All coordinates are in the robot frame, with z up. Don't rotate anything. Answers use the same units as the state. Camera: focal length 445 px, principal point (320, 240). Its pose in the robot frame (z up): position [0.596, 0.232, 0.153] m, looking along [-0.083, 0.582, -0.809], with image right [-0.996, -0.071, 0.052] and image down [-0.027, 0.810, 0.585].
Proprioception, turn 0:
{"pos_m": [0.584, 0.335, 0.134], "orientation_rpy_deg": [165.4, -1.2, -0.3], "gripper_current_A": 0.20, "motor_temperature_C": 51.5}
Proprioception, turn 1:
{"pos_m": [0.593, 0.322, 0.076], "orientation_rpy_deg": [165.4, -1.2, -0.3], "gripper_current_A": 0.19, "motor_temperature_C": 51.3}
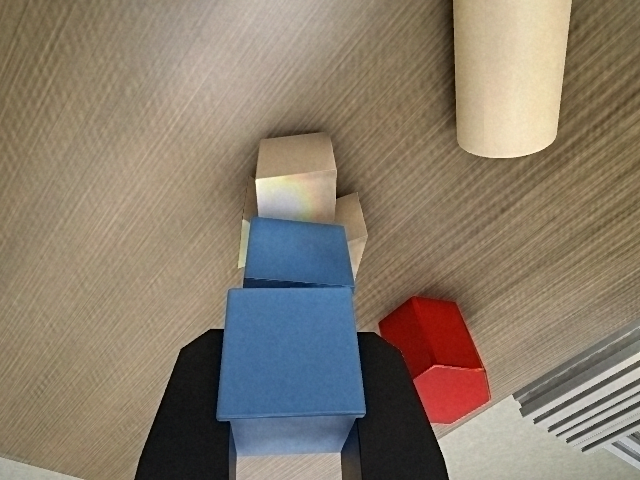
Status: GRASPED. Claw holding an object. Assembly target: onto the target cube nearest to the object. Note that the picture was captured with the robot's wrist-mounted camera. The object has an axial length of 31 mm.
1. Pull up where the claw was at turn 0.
[0.584, 0.335, 0.134]
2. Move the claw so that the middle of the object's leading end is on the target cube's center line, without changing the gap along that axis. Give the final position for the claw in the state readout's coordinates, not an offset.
[0.592, 0.329, 0.076]
